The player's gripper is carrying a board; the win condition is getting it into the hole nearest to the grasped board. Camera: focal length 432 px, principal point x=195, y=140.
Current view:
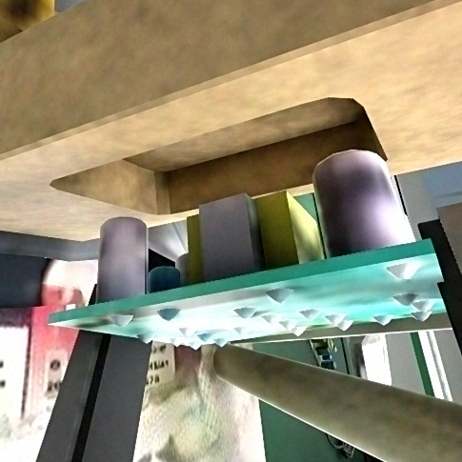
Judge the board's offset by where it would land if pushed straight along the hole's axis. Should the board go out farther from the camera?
No

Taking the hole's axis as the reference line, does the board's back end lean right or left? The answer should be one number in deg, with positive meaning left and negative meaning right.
1

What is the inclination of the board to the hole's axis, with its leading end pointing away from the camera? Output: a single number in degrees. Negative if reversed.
10

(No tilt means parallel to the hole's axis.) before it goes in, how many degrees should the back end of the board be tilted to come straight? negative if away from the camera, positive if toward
-10°

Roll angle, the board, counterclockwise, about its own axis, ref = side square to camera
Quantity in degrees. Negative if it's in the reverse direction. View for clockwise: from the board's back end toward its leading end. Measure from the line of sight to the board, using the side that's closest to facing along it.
19

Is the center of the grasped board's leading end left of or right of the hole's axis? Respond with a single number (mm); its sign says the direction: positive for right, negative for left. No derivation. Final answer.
4.3

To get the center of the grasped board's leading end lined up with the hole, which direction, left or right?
Left
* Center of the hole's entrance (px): x=225, y=174
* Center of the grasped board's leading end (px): x=256, y=219
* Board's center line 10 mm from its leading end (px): x=264, y=275
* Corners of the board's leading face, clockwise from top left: x=88, y=220, x=379, y=137, x=407, y=218, x=188, y=265
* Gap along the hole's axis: 7.6 mm
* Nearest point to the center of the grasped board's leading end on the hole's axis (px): x=230, y=217
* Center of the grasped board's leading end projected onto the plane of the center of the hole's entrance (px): x=250, y=179
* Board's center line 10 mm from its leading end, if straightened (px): x=265, y=277
